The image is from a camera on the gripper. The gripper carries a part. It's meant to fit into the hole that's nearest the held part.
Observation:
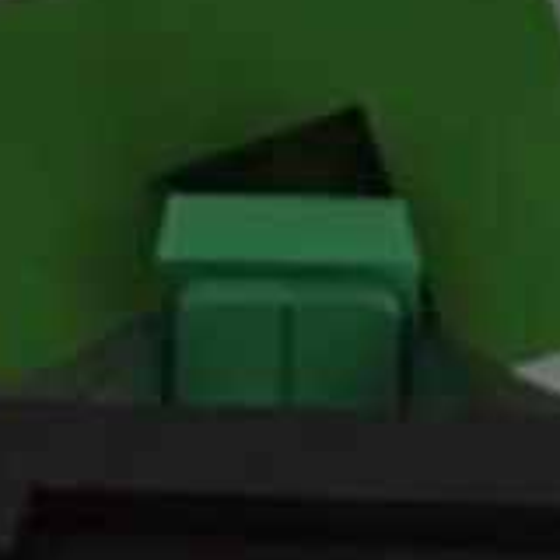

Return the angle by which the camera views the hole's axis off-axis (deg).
18 degrees

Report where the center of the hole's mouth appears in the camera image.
(290, 255)

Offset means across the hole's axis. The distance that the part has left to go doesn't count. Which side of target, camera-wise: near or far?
Far.

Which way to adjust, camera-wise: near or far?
Near.

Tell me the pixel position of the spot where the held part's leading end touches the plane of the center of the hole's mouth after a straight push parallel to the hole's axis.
(290, 279)

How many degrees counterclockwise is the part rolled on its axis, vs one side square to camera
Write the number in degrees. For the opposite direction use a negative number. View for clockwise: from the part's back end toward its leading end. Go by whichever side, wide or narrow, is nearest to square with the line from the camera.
-2

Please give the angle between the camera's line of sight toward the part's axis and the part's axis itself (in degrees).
27 degrees

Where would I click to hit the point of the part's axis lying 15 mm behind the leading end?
(285, 368)

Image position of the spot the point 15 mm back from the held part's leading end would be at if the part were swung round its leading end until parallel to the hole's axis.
(274, 352)

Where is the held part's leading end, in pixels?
(284, 308)

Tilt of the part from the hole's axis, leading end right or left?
left

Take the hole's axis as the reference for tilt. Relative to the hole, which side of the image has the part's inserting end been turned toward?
Left

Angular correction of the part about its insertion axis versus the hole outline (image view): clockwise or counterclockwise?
counterclockwise

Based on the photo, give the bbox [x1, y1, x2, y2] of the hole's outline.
[141, 103, 444, 407]

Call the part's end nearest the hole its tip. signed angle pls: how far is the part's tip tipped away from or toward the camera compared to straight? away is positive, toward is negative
-6°

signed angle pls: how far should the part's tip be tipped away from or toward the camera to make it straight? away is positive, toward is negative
+6°
